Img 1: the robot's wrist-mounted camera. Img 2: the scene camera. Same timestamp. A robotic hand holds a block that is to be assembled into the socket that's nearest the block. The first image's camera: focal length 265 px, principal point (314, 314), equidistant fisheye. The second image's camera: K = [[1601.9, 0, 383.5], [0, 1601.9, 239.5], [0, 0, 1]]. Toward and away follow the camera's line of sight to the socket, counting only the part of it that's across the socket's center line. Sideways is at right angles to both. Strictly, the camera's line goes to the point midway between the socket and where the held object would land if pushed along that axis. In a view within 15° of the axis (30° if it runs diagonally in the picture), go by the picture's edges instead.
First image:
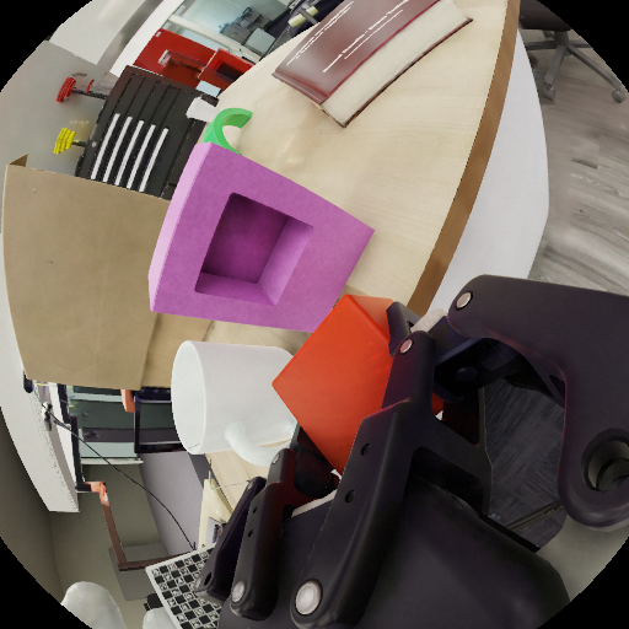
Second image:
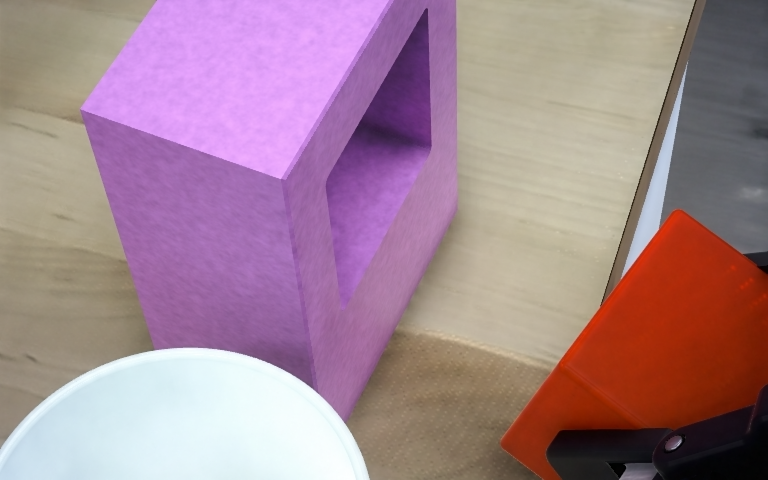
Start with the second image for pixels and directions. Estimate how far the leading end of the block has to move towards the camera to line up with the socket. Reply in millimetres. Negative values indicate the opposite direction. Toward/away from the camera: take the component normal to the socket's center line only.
14
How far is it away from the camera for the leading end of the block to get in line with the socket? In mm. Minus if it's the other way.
-14
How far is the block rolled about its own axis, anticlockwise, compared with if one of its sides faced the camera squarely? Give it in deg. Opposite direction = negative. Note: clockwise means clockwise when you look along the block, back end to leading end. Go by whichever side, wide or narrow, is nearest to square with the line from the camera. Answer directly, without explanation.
-31
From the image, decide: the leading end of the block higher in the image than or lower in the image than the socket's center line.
Lower
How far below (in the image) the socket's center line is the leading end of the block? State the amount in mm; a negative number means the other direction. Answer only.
21
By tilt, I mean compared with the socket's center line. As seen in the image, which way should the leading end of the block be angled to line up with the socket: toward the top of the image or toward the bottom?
bottom
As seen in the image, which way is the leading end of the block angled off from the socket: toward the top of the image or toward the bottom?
top
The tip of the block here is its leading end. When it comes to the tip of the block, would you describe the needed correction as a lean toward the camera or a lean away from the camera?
Away
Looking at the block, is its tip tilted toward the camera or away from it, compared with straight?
toward
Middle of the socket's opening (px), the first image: (255, 256)
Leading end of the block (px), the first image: (335, 336)
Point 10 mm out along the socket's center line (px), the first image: (262, 263)
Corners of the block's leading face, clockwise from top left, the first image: (343, 290), (390, 296), (330, 363), (268, 382)
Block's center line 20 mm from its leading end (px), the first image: (363, 369)
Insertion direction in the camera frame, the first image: [-0.54, -0.53, 0.66]
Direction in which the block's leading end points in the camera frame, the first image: [-0.60, -0.70, 0.39]
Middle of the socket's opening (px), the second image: (383, 163)
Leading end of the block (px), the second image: (582, 328)
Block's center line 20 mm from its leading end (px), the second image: (652, 379)
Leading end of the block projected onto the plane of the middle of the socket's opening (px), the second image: (369, 252)
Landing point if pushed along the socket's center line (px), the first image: (280, 282)
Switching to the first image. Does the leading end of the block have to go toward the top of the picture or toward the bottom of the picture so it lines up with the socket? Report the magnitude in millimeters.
0 mm
